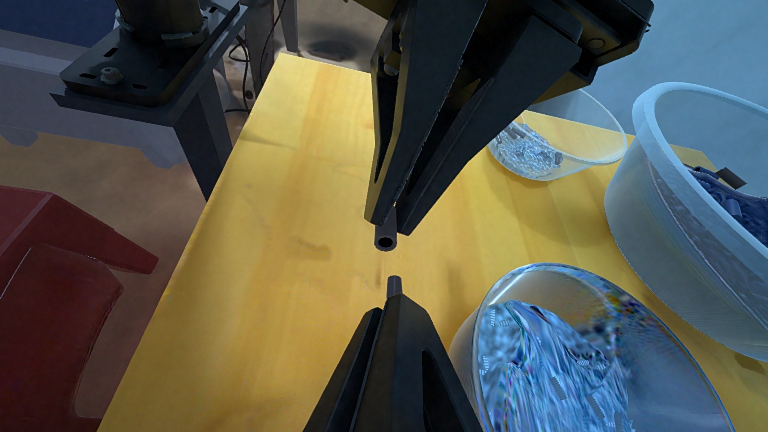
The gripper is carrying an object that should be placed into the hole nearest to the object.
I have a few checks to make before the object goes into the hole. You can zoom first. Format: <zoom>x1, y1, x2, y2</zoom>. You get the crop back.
<zoom>340, 210, 440, 310</zoom>
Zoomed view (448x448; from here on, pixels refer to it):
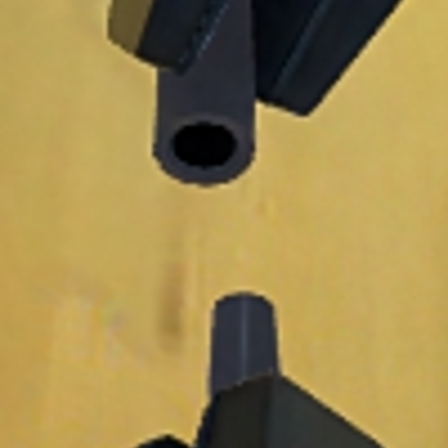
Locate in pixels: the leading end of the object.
(243, 309)
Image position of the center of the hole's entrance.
(204, 150)
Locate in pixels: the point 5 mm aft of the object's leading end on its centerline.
(244, 370)
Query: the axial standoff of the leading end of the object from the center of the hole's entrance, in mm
16.4 mm
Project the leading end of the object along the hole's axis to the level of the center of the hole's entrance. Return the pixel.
(245, 150)
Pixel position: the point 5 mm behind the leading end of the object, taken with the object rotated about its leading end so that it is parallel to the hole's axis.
(242, 367)
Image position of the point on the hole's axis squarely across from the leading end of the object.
(197, 309)
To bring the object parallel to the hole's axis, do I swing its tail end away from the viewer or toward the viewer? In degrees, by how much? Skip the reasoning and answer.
Toward, 5°
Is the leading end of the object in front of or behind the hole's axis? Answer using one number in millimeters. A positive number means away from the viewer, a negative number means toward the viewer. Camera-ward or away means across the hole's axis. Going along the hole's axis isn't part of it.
-0.1
